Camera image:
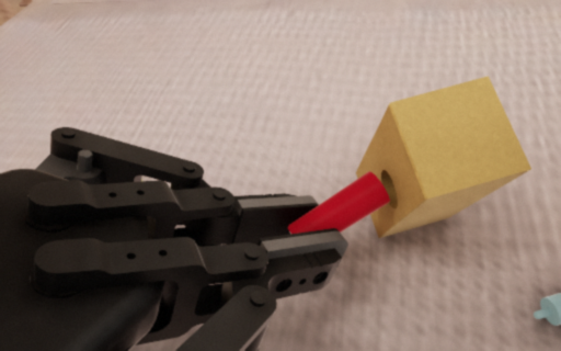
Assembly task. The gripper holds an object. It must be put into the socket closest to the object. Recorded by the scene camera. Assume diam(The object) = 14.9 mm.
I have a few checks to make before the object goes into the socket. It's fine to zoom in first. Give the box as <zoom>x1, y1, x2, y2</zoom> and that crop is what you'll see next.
<zoom>260, 100, 420, 260</zoom>
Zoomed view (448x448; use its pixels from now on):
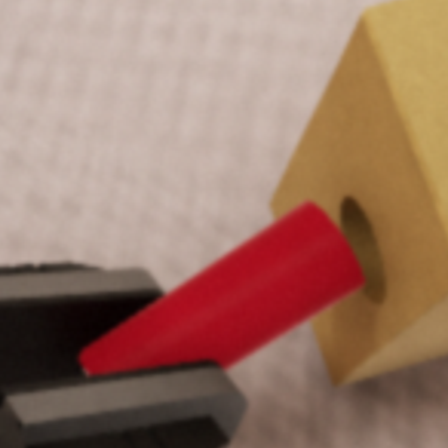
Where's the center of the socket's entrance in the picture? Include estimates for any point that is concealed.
[362, 250]
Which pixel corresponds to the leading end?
[333, 243]
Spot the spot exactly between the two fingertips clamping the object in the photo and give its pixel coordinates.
[138, 385]
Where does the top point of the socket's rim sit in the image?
[345, 196]
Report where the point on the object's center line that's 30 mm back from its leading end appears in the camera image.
[160, 354]
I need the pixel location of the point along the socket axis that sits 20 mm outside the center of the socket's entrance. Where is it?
[232, 287]
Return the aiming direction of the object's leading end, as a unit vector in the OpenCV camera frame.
[0.84, -0.53, 0.08]
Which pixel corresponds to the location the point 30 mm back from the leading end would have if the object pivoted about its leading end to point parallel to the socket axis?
[136, 299]
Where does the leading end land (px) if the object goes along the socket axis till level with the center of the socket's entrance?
[359, 236]
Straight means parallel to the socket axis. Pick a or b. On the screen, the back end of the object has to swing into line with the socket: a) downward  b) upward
b
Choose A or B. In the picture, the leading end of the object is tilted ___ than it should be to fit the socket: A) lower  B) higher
B
